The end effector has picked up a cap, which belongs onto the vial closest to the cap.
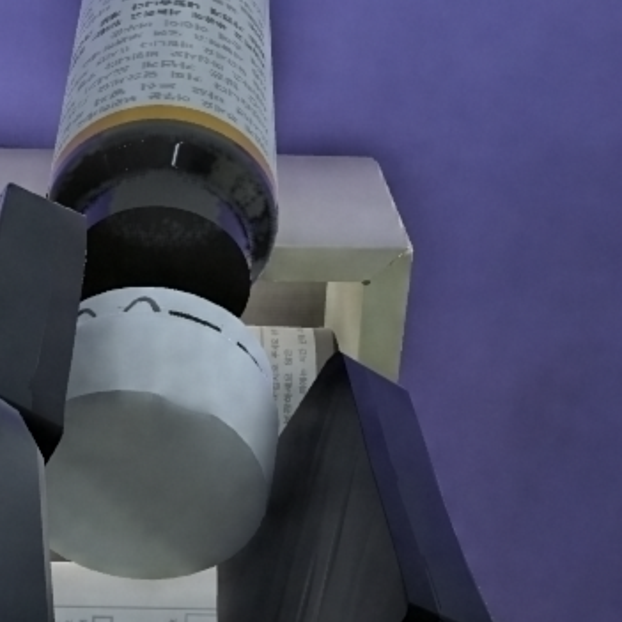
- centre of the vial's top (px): (157, 283)
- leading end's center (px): (155, 380)
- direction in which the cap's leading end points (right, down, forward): [0.06, -0.57, 0.82]
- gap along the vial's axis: 17 mm
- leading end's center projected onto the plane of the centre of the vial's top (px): (162, 264)
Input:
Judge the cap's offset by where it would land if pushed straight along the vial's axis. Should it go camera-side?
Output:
No.
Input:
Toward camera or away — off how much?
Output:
2 mm toward the camera.
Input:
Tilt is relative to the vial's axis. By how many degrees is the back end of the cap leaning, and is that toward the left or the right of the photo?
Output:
4°, toward the left.
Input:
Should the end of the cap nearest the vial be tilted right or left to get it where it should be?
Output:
left
